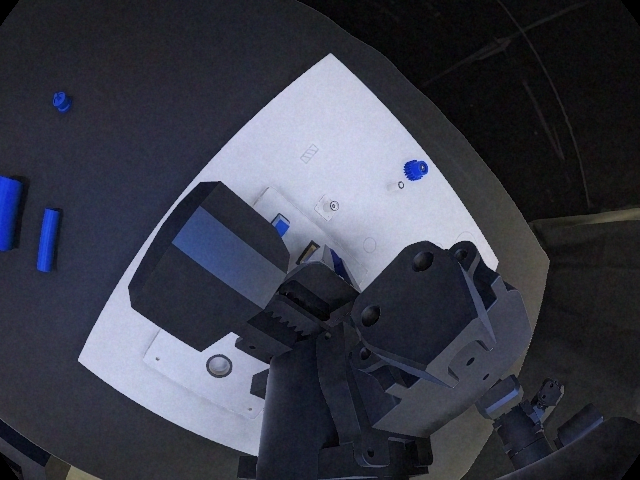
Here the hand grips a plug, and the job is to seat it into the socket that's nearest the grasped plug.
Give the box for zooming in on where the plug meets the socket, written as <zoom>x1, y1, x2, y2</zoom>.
<zoom>270, 200, 370, 300</zoom>
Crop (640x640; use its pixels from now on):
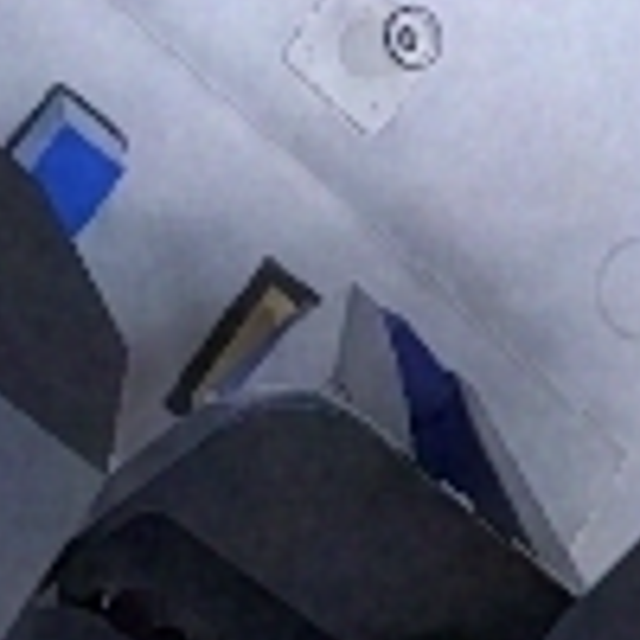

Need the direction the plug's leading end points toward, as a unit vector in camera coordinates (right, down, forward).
[-0.38, -0.17, 0.91]

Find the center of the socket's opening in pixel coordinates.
(257, 364)

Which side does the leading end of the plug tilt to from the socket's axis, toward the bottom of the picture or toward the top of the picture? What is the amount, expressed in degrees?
Unclear from this view: probably between 22.0° up and 9.0° down. I'd look again from closer, or from another side.

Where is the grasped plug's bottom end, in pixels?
(277, 366)

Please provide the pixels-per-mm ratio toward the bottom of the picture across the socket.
7.8

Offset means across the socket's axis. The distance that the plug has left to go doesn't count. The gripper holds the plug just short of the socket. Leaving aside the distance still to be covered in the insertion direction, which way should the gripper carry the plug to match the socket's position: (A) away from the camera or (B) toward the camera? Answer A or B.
A

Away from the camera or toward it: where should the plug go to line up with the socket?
Away from it

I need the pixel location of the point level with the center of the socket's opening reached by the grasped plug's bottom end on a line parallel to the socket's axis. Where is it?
(246, 361)

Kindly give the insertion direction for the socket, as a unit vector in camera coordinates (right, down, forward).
[-0.41, 0.00, 0.91]
